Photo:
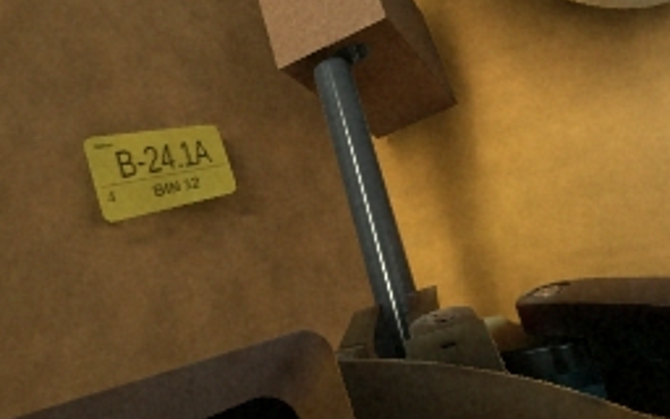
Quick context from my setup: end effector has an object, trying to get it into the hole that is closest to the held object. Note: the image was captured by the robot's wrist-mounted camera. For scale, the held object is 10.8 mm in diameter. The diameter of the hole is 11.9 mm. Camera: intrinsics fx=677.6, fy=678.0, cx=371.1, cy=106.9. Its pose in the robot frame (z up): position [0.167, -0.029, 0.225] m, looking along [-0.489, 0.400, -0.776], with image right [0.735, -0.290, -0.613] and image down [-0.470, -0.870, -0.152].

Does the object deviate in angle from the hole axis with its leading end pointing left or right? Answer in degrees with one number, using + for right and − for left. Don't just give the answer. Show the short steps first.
Leading end at [330, 66]
50 mm back along its center line: [375, 223]
If it were straight, that would be at [380, 225]
The difference has a component of 4.4 px left
At about 3.81 px/mm, that's 4.4 / 3.81 = 1.2 mm
Its tail end leans asin(1.2 / 50) = 1° that way, so its leading end points right
=> 1
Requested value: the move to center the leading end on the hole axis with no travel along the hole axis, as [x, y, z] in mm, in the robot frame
[3.8, 0.0, -5.5]
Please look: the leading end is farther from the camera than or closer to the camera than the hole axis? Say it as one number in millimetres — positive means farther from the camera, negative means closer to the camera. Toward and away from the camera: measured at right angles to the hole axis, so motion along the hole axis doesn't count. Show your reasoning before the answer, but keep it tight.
Leading end at [330, 66], hole at [349, 55]
Gap along the axis ≈ 2.7 mm
Pushed straight in, it lands at [328, 58]
Its miss has a component of 4.0 px closer to the camera
Scale that way ≈ 1.6 px/mm
Offset = 4.0 / 1.6 = 2.5 mm
=> -2.5
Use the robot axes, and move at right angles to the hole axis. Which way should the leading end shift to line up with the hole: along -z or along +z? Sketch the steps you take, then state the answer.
Move right ≈ 6.2 mm, along [0.83, 0.00, -0.55]
Move farther from the camera ≈ 2.5 mm, along [-0.55, 0.00, -0.83]
z: 6.2 × -0.55 + 2.5 × -0.83 = -5.5 mm
=> -z
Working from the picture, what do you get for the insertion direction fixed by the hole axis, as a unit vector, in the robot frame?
[0.00, 1.00, 0.00]
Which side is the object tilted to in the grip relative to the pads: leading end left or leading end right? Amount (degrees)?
0°
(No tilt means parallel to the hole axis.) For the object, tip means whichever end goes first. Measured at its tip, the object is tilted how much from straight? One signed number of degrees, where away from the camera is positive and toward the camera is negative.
+4°
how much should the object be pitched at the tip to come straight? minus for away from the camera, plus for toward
+4°
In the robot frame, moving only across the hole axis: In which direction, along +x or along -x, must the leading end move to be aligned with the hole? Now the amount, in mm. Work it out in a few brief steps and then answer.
Move right ≈ 6.2 mm, along [0.83, 0.00, -0.55]
Move farther from the camera ≈ 2.5 mm, along [-0.55, 0.00, -0.83]
x: 6.2 × 0.83 + 2.5 × -0.55 = 3.8 mm
=> +x, 3.8 mm
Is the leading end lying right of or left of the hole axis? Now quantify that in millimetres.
left, 6.2 mm
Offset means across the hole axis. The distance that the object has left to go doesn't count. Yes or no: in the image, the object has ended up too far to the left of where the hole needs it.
Yes
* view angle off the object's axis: 58°
